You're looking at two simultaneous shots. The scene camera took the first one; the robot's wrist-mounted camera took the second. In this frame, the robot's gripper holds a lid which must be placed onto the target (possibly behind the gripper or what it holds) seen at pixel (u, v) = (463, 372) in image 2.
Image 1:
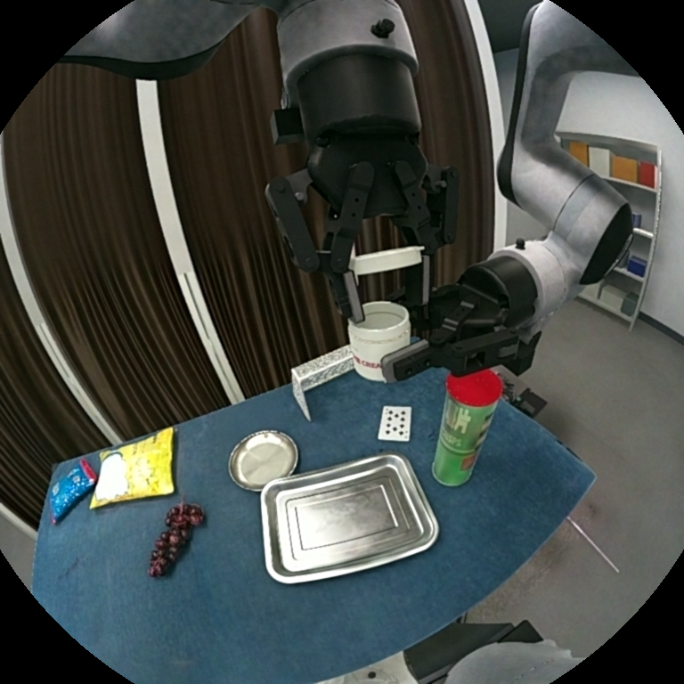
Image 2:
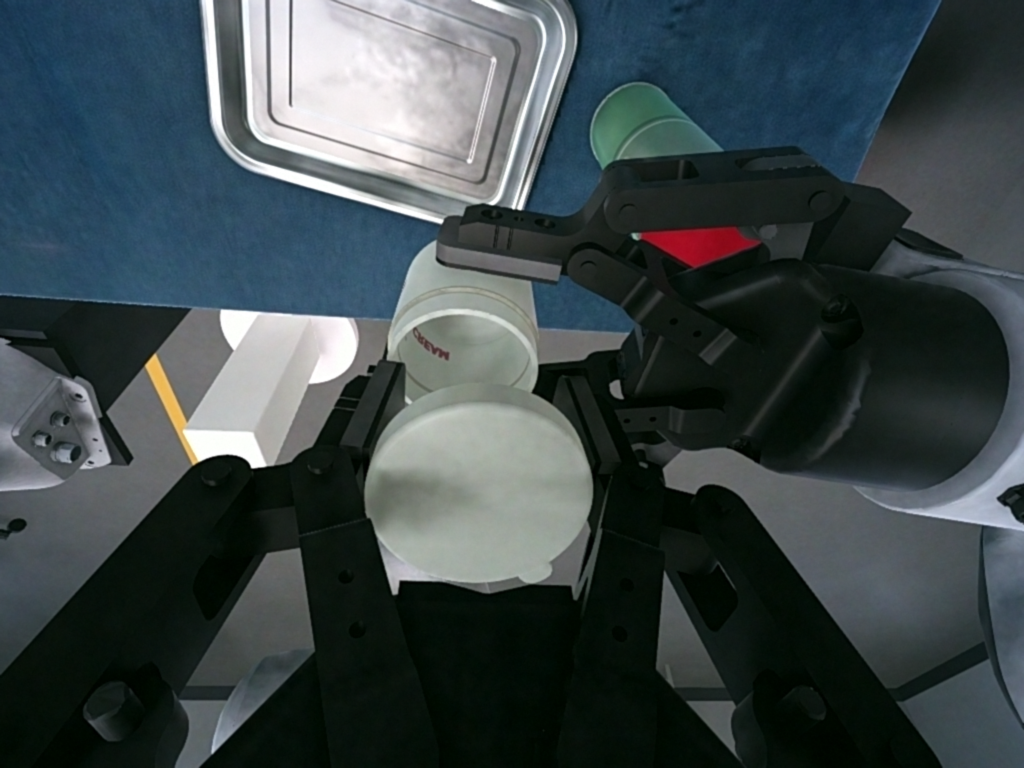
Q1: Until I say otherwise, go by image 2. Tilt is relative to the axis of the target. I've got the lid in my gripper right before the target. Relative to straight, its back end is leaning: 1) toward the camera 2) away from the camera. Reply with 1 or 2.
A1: 1

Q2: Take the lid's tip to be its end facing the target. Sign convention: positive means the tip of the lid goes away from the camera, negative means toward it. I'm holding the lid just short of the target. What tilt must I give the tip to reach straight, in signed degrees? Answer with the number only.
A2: -15

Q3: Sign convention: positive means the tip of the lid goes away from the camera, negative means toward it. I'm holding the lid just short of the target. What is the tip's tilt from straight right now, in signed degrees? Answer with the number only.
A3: 15

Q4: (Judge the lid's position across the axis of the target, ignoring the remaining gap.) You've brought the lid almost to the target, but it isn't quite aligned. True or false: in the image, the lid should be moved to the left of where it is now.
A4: True

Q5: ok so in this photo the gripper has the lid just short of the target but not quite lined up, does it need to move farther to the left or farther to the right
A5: farther to the left

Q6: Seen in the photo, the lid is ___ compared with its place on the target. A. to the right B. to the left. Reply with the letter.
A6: A

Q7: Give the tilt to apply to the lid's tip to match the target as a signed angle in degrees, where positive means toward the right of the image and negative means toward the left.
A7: +2°

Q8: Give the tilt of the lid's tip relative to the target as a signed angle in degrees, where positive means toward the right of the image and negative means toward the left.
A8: -2°

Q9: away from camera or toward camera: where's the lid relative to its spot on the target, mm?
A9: away from camera, 3 mm
